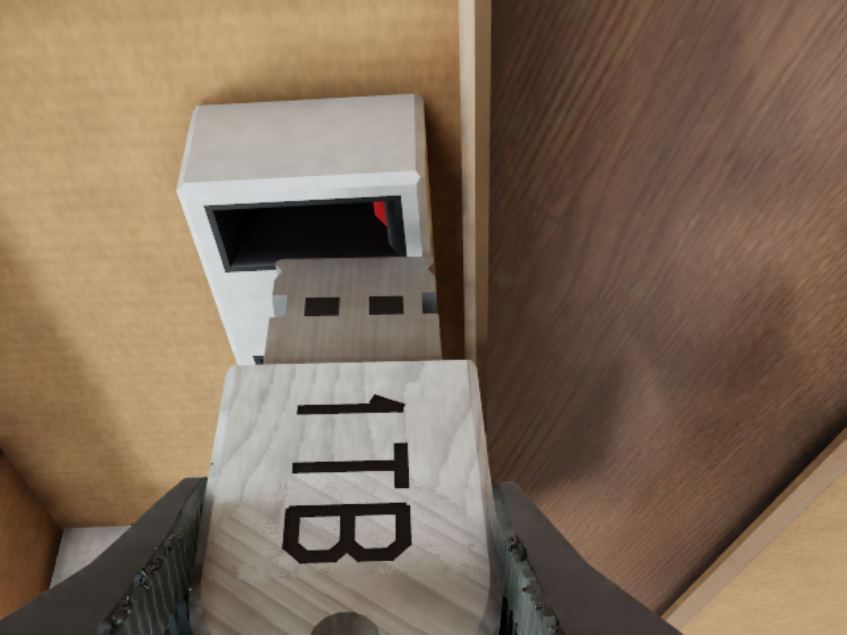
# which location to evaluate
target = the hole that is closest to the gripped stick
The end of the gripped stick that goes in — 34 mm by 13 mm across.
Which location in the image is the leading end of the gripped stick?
(356, 277)

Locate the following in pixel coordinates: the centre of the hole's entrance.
(309, 235)

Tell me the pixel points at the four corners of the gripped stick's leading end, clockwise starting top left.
(278, 256), (432, 253), (431, 298), (283, 301)

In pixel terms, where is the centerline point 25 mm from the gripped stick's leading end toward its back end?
(355, 352)

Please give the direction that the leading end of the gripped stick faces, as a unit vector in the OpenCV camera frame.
[-0.04, -0.64, 0.77]

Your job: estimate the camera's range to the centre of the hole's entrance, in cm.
21.8 cm

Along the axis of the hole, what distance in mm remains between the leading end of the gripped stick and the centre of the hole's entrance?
9.9 mm

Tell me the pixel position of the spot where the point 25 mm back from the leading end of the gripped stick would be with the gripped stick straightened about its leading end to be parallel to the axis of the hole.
(353, 369)

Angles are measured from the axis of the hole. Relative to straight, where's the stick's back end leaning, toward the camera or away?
It's leaning toward the camera.

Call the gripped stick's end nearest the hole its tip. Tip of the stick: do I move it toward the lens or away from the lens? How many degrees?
Toward the lens, 11°

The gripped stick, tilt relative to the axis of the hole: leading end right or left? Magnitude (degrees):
0 degrees

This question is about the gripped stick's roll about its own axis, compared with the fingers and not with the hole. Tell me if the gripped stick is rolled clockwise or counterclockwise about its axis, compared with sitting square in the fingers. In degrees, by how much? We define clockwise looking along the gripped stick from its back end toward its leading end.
0 degrees

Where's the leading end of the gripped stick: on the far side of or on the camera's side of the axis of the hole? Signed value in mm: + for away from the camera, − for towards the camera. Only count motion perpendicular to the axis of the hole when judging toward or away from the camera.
2.1

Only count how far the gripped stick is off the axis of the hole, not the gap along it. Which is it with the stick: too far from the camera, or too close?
Too far from the camera, 2.1 mm.

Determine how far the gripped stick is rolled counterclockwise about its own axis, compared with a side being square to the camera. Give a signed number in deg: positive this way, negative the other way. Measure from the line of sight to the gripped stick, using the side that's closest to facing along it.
3

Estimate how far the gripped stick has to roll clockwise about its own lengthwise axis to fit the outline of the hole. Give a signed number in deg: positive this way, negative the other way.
-4

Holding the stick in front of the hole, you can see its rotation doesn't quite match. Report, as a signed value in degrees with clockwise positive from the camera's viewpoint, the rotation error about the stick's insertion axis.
+4 degrees
